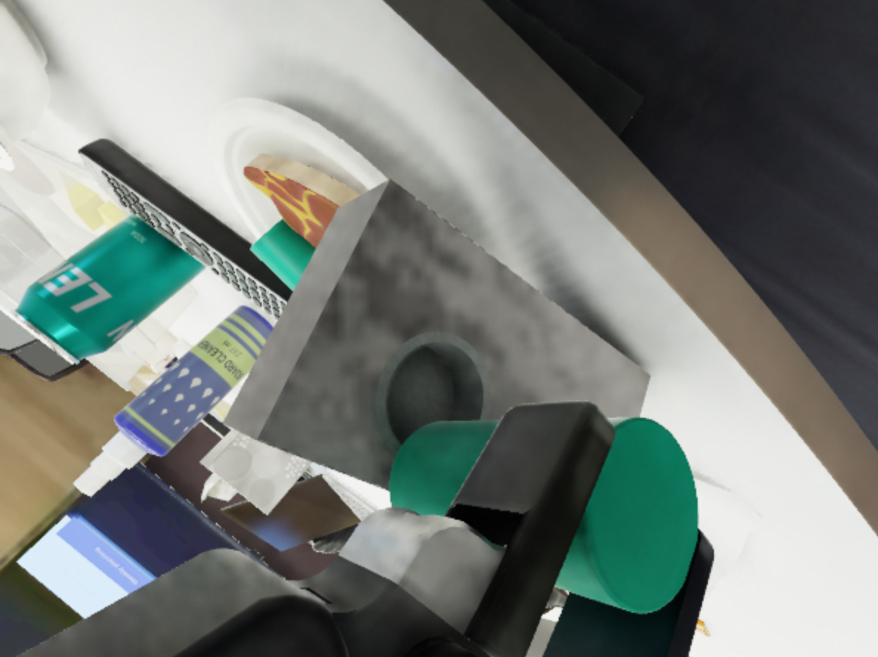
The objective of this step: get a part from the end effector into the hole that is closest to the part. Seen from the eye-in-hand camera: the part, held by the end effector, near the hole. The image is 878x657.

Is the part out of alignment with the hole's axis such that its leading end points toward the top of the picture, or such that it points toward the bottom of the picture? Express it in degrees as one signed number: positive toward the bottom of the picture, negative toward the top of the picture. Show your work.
Leading end at (441, 481)
50 mm back along its center line: (600, 504)
If it were straight, that would be at (599, 539)
The difference has a component of 34.1 px toward the top of the picture
At about 6.07 px/mm, that's 34.1 / 6.07 = 5.6 mm
Its back end leans asin(5.6 / 50) = 6° that way, so its leading end points toward the bottom of the picture
=> +6
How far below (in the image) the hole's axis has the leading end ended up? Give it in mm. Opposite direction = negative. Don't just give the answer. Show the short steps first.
Leading end at (441, 481), hole at (437, 399)
Gap along the axis ≈ 9.7 mm
Pushed straight in, it lands at (421, 474)
Its miss has a component of 76.9 px toward the bottom of the picture
Scale that way ≈ 3.85 px/mm
Offset = 76.9 / 3.85 = 20.0 mm
=> +20.0
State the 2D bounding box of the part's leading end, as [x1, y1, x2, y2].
[388, 421, 487, 545]
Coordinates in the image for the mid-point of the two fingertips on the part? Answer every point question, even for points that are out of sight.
(615, 471)
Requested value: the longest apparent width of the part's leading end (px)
125 px
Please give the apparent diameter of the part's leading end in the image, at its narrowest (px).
99 px
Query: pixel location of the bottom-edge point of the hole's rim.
(423, 457)
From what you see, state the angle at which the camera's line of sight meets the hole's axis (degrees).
33°
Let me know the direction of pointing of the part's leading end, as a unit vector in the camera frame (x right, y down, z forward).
[-0.60, 0.17, 0.78]
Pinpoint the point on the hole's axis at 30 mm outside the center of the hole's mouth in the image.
(509, 408)
